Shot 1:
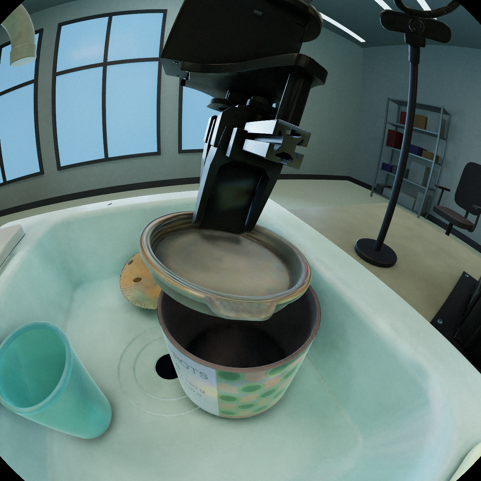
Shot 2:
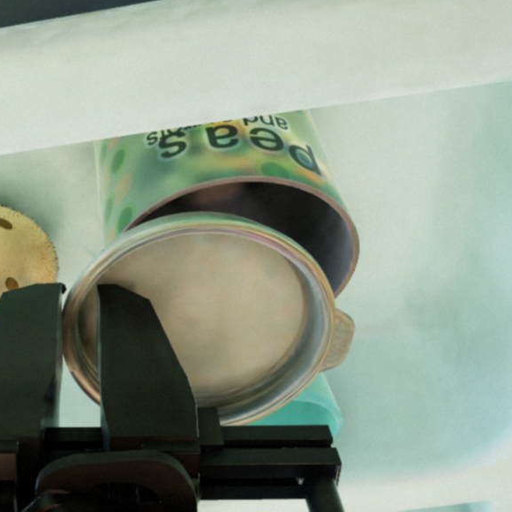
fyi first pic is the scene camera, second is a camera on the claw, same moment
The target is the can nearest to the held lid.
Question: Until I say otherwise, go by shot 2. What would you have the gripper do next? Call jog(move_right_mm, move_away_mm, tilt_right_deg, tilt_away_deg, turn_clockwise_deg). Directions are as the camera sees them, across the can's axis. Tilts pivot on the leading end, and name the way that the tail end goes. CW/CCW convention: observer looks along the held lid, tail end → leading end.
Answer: jog(11.3, -2.1, -1, 12, 0)
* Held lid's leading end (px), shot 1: [223, 264]
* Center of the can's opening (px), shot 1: [240, 297]
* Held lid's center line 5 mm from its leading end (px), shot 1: [226, 253]
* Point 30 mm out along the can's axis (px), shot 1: [245, 226]
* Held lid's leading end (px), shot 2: [193, 311]
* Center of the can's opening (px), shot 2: [231, 270]
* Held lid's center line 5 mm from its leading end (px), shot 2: [195, 324]
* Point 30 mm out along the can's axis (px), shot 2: [255, 371]
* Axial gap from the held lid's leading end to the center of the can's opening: 0.0087 m
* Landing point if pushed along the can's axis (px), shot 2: [188, 284]
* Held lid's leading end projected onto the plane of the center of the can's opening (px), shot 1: [223, 281]
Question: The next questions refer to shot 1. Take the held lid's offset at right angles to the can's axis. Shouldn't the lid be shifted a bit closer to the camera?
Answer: Yes
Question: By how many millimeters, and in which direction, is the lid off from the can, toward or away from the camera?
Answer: 9.2 mm away from the camera
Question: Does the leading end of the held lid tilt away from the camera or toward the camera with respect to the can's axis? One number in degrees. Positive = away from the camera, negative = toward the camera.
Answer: -5
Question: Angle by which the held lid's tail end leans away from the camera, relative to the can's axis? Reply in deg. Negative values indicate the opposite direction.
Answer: 5
